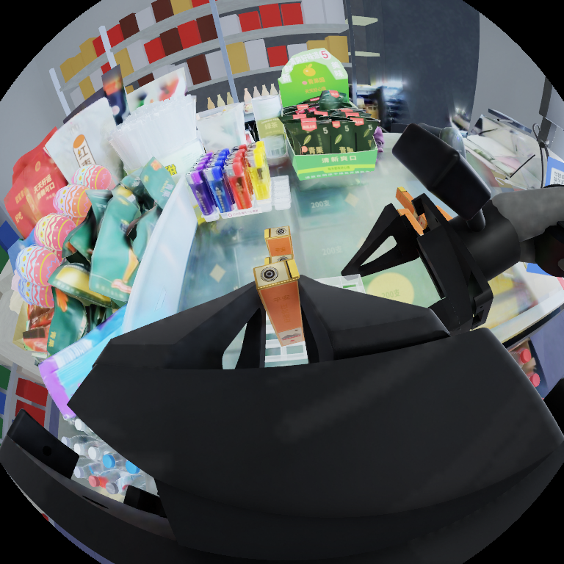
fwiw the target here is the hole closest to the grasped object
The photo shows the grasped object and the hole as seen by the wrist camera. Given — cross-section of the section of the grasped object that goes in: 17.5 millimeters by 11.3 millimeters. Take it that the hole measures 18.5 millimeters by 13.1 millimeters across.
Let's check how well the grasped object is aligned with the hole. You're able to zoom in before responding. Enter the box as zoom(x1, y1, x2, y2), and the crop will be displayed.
zoom(260, 280, 360, 380)
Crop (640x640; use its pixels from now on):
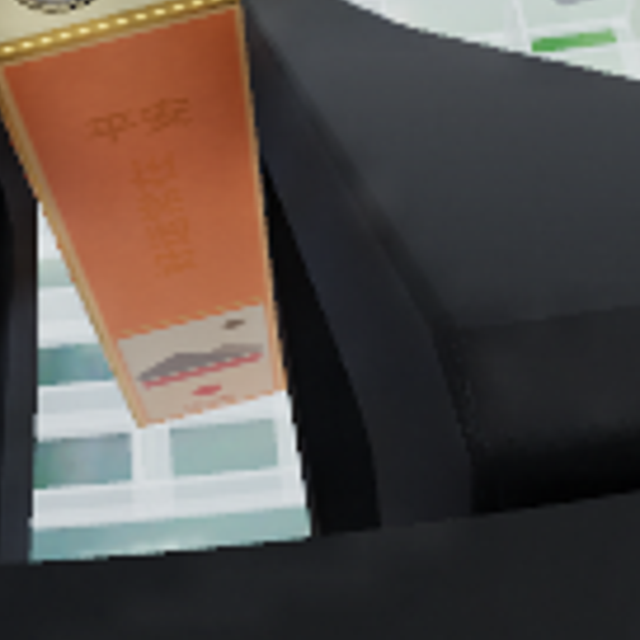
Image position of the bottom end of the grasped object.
(201, 365)
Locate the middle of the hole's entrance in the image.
(215, 424)
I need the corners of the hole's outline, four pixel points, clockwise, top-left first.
(138, 383), (284, 368), (294, 465), (143, 480)
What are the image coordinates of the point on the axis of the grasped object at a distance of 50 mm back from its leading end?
(151, 170)
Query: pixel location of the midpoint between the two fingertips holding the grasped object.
(133, 63)
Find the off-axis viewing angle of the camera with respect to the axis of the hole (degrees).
21.3 deg
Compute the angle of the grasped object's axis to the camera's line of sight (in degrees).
19.0 deg
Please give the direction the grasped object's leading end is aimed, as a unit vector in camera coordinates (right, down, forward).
[0.12, 0.53, 0.84]
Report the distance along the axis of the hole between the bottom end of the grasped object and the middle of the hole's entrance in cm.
2.0 cm
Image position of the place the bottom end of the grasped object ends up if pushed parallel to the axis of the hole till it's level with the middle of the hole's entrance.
(217, 427)
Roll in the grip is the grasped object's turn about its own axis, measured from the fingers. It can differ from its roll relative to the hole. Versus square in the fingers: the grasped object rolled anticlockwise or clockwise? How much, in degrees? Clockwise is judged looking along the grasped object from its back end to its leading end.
Anticlockwise, 9.0 deg
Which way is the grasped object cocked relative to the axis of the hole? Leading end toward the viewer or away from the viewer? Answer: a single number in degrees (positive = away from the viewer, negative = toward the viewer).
+4.6
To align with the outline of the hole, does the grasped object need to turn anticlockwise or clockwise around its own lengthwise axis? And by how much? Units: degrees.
Clockwise, 9.4 deg
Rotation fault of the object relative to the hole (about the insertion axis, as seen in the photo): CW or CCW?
CCW
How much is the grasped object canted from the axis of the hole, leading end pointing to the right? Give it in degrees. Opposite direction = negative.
-0.1
